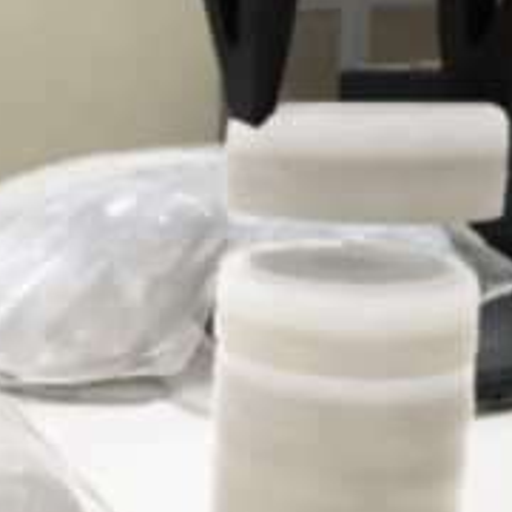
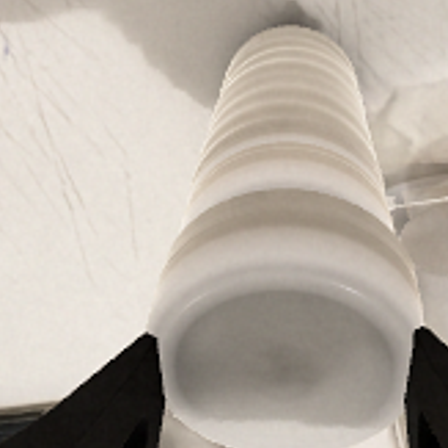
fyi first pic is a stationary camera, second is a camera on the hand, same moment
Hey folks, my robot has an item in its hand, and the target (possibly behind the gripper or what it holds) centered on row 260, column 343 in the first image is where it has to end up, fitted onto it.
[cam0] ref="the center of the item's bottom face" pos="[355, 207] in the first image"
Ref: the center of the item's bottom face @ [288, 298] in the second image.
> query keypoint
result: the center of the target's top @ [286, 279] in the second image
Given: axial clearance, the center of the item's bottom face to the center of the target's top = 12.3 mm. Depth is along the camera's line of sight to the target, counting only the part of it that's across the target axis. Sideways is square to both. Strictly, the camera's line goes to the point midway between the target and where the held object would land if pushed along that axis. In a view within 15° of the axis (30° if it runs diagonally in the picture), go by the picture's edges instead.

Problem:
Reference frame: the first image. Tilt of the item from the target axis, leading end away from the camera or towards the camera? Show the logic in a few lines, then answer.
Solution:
If it were straight, the item would be seen about 81° from end-on
It's seen about 83° from end-on
Its rear end leans 83 - 81 = 2° away from the camera, so its leading end points towards the camera
Answer: towards
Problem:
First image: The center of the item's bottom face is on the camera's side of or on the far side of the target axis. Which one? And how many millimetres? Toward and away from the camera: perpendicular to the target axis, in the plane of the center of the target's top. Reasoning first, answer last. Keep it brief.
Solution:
The first image: leading end at [355, 207], target at [343, 260]
The second image: leading end at [288, 298], target at [286, 279]
Let g be the gap along the axis, d the offset away from the first image's camera, and s the offset to the right in the first image
s ≈ 1.5 mm
In the first image it looks 11.1 mm out along the axis: 0.98 g + 0.21 d = 11.1
In the second image it looks 3.8 mm out along the axis: 0.61 g + 0.72 d - 0.34 s = 3.8
Solving: g = 12.3 mm, d = -4.4 mm
Answer: camera's side, 4.4 mm
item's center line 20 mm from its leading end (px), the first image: [362, 108]
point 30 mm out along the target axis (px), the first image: [352, 118]
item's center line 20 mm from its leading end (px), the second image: [284, 372]
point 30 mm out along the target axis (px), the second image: [283, 378]
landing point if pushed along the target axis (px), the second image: [289, 263]
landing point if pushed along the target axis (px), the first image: [351, 265]
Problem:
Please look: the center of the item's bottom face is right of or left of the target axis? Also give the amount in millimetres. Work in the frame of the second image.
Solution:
right, 0.6 mm
